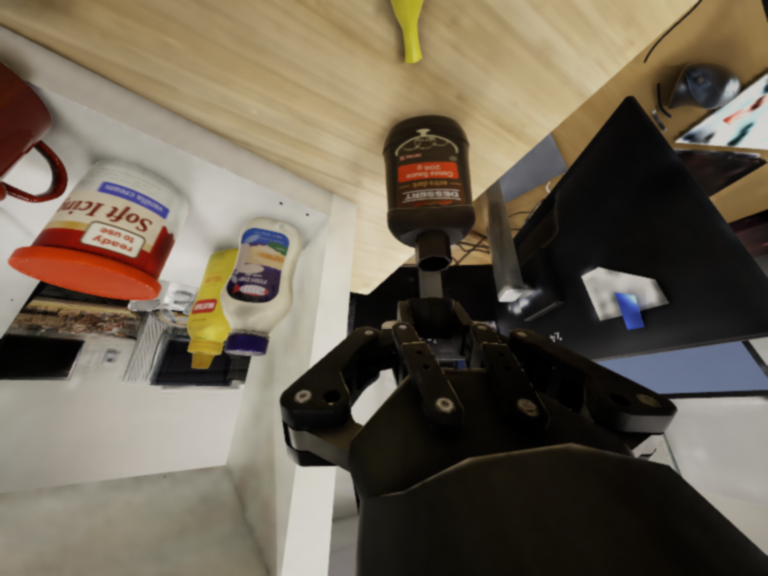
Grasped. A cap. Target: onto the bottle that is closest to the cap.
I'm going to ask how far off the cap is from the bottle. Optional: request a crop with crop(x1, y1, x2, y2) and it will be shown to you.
crop(340, 220, 480, 360)
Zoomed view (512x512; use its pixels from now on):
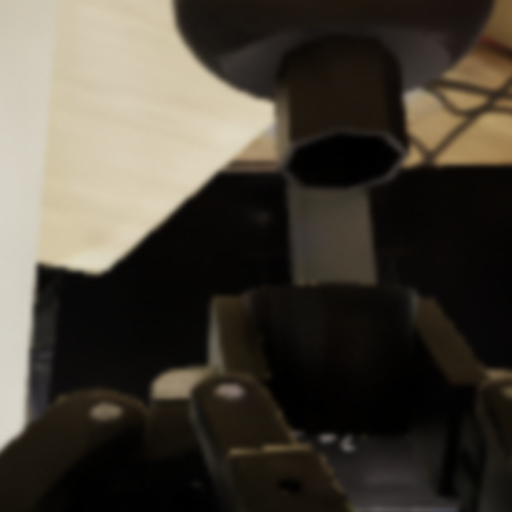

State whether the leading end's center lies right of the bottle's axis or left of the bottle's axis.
Left

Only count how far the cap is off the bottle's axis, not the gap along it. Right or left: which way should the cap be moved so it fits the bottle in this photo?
right

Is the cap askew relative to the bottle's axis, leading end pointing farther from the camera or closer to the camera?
Closer

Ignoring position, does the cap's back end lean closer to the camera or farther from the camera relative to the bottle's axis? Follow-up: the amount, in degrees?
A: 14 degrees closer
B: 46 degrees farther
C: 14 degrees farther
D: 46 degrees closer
C

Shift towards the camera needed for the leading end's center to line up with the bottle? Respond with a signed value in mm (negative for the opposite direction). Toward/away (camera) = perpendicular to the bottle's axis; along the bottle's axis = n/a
0.3
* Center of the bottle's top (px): x=342, y=162
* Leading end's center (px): x=328, y=293
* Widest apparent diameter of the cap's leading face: 171 px
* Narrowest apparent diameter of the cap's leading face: 21 px
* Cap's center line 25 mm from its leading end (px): x=331, y=427
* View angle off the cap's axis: 83 degrees
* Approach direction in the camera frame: [0.02, -0.91, 0.41]
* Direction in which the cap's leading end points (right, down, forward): [0.01, -0.98, 0.18]
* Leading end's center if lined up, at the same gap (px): x=352, y=291
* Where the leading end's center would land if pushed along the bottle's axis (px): x=319, y=165
